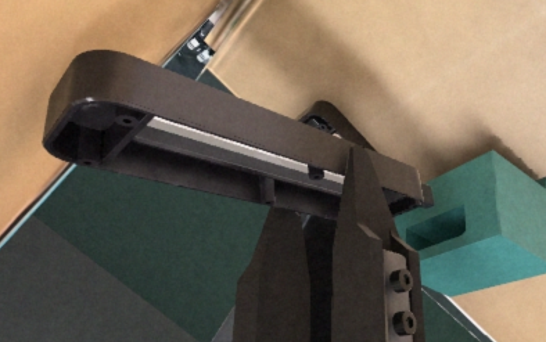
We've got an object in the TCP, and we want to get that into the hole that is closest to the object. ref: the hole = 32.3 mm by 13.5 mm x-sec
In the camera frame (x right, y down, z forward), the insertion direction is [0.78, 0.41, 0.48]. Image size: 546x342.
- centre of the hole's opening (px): (433, 230)
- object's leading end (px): (407, 205)
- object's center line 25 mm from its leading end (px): (366, 193)
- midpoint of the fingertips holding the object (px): (316, 165)
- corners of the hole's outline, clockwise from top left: (406, 228), (464, 204), (466, 233), (405, 255)
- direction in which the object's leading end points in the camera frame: [0.71, 0.20, 0.68]
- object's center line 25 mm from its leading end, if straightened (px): (360, 179)
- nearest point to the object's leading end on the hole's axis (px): (398, 211)
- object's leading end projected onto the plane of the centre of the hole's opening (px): (443, 225)
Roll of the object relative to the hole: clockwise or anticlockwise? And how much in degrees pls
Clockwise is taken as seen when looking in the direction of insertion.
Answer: 1 degree anticlockwise
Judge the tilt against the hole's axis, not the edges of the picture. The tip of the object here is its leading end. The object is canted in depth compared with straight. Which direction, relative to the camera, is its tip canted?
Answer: Away from the camera
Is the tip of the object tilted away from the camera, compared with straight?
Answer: Yes
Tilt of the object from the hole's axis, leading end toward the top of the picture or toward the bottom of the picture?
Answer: up
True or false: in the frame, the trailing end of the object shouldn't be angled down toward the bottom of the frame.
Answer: True
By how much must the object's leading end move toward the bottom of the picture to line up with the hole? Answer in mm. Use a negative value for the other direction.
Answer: 4
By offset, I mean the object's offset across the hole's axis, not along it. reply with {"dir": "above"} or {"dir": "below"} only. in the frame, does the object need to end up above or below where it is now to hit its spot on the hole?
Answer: {"dir": "below"}
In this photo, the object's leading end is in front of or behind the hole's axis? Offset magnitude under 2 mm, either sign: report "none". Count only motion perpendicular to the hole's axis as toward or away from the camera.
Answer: in front
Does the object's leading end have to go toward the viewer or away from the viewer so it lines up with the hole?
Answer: away
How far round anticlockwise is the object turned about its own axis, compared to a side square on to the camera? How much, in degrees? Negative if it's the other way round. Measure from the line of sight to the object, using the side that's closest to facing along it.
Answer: 32
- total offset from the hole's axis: 5 mm
